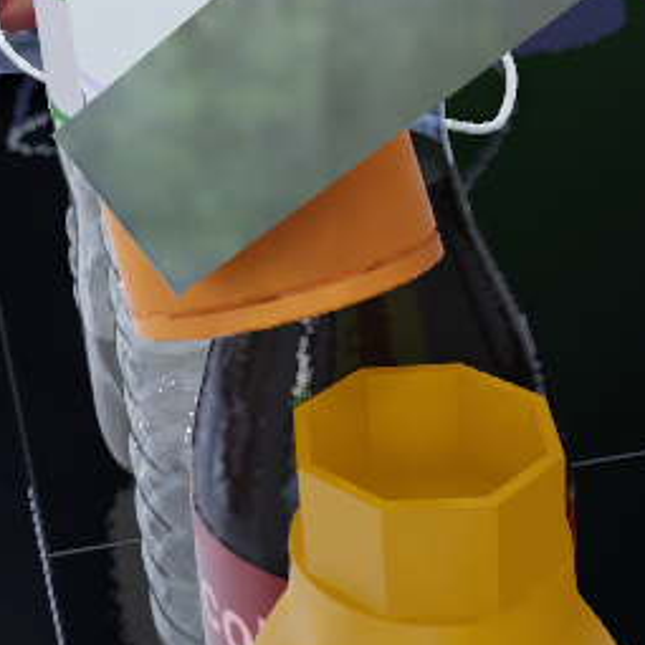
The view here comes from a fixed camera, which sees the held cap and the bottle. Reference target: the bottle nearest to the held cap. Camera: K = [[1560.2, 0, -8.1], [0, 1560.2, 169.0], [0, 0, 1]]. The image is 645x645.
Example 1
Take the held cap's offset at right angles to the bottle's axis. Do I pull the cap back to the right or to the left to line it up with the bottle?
right
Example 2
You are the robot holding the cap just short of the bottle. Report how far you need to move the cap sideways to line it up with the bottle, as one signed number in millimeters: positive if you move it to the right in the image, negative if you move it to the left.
+12.5 mm
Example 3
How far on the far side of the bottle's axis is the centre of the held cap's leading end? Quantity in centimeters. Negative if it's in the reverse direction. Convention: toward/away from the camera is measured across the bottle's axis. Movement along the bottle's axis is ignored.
0.88
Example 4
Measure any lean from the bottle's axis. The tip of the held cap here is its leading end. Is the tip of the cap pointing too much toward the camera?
Yes
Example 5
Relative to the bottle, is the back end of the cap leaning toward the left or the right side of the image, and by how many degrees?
Toward the left side, 12 degrees
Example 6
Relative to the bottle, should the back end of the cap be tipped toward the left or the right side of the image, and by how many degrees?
Toward the right side, 12 degrees
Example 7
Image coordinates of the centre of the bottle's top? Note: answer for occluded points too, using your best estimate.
(422, 431)
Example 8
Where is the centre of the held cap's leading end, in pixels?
(288, 295)
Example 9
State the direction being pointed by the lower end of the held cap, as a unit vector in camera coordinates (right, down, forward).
[0.28, 0.96, 0.04]
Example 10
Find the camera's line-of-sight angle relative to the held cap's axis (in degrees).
80°
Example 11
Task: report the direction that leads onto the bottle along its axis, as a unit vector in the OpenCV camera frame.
[0.15, 0.91, 0.39]
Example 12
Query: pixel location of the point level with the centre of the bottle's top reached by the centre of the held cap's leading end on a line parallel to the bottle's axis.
(295, 388)
